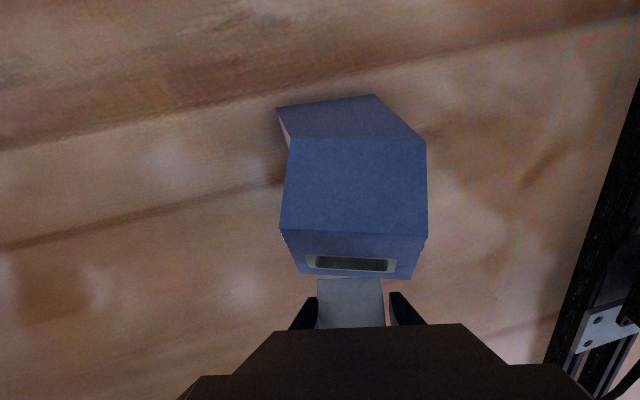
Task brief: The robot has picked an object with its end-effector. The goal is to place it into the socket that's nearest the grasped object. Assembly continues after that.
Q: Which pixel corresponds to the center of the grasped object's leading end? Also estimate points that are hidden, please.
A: (348, 279)
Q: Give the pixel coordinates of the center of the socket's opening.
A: (350, 263)
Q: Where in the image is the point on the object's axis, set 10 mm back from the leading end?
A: (350, 305)
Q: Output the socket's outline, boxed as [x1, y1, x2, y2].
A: [312, 255, 389, 271]
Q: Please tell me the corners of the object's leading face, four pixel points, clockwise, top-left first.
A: (316, 278), (381, 274), (380, 281), (318, 284)
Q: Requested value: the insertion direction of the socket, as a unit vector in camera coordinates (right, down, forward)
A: [0.08, -0.90, 0.43]
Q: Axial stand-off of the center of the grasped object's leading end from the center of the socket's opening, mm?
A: 8.1 mm
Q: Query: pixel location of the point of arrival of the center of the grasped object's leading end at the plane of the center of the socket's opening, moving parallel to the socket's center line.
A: (350, 260)
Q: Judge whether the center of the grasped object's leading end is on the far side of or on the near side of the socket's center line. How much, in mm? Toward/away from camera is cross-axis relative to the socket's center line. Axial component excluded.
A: 5.1 mm to the near side
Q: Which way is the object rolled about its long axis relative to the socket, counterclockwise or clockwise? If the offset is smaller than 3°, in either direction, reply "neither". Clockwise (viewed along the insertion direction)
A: neither
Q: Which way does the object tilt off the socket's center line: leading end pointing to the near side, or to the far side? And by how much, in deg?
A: 1° to the near side
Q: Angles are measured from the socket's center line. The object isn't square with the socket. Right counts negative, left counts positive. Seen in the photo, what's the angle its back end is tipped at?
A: -7°
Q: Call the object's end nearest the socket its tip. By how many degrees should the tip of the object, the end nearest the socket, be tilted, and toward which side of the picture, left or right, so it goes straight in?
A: 7° to the right
